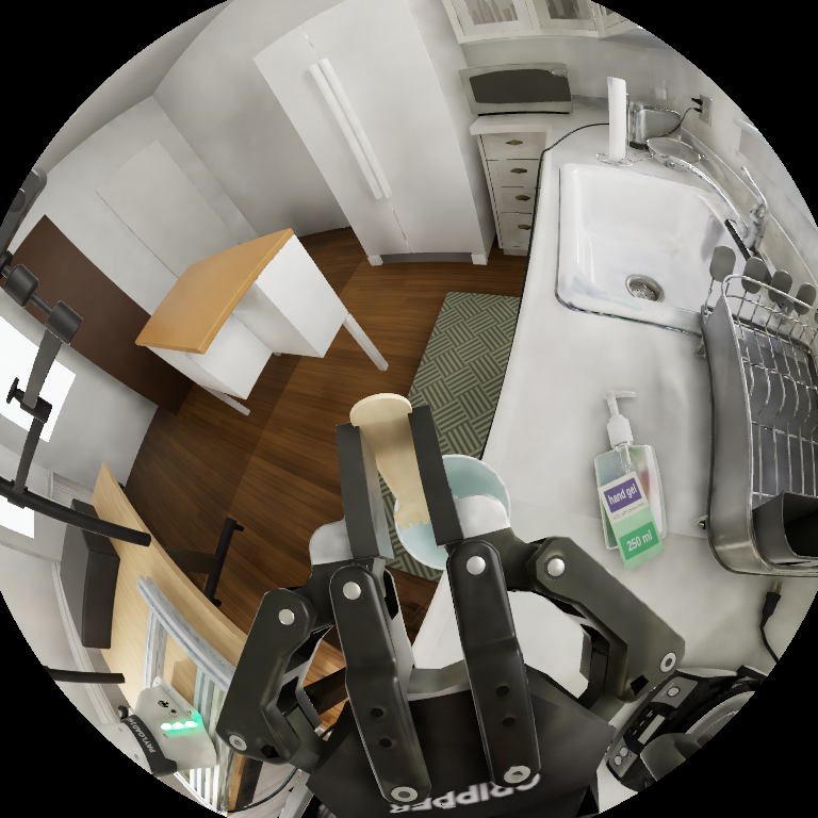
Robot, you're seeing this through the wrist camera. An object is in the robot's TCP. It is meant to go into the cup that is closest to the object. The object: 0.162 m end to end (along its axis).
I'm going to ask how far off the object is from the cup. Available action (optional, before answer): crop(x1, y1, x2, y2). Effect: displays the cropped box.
crop(290, 410, 540, 660)
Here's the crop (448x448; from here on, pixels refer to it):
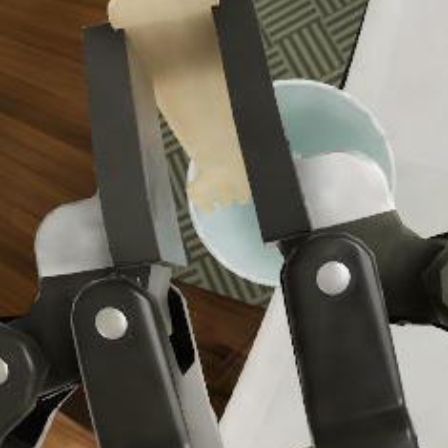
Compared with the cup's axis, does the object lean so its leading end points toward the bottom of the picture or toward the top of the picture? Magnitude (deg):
Down, 10°
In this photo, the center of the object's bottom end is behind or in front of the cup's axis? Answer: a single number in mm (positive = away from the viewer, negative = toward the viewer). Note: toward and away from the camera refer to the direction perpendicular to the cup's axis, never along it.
13.3
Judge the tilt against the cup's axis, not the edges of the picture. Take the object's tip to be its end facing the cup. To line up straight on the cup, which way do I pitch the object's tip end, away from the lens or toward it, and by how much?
Toward the lens, 9°
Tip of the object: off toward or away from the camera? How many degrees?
Away, 9°
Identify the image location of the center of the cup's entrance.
(286, 180)
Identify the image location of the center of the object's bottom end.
(235, 205)
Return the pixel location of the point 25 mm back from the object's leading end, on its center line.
(231, 192)
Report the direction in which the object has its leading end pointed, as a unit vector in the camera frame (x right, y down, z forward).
[0.11, 0.54, 0.84]
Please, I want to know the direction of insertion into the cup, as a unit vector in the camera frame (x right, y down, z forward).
[0.32, 0.44, 0.84]
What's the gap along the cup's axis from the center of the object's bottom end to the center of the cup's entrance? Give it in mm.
Can't tell exactly from nearly end-on: roughly 0 to 19 mm. A side view would settle it.
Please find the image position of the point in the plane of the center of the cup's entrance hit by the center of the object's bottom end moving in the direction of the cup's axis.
(238, 206)
